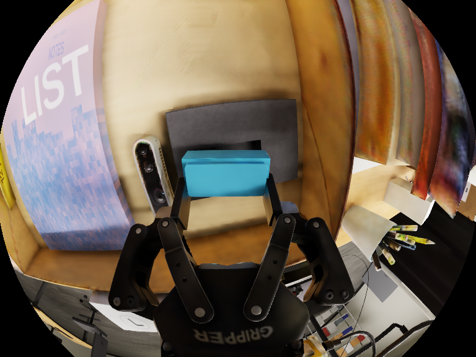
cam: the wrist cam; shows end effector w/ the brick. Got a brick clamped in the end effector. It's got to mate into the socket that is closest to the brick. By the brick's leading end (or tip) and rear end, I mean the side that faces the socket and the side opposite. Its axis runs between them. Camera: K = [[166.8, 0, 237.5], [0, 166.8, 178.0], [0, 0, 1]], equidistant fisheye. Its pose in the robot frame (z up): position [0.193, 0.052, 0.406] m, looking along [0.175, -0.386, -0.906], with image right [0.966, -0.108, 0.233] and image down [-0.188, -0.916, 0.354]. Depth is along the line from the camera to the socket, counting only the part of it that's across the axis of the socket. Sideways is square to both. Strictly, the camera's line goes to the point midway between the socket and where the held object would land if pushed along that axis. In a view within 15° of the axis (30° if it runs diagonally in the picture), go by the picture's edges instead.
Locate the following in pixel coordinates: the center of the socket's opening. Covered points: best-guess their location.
(227, 164)
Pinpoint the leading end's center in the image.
(226, 168)
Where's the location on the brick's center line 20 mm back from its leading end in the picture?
(225, 178)
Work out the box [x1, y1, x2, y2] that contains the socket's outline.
[186, 139, 263, 189]
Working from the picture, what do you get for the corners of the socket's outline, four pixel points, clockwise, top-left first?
(186, 151), (260, 139), (263, 175), (194, 189)
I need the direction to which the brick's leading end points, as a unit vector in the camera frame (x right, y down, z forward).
[-0.05, -0.45, 0.89]
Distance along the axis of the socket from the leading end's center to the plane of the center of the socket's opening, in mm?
Can't tell exactly at this size: about 7 to 24 mm. A closer look would settle it.
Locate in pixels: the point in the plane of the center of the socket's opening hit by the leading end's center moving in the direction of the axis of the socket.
(223, 163)
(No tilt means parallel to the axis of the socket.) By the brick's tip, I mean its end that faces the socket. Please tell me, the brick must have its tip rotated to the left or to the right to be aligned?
To the left.
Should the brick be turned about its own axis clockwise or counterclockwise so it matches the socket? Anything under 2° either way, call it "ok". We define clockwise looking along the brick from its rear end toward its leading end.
counterclockwise
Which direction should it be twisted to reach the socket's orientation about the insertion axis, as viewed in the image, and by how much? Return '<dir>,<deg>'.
counterclockwise,6.6
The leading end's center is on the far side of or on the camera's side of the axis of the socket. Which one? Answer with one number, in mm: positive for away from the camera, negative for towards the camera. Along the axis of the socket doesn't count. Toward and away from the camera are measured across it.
-2
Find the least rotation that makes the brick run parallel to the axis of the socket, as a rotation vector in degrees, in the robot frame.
[-4, 11, 0]
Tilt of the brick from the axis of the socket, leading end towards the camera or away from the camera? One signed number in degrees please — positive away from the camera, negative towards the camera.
0.0
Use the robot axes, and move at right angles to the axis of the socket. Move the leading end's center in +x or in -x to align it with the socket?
+x
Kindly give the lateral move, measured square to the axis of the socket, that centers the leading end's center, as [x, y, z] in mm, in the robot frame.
[2.9, -1.2, 0.0]
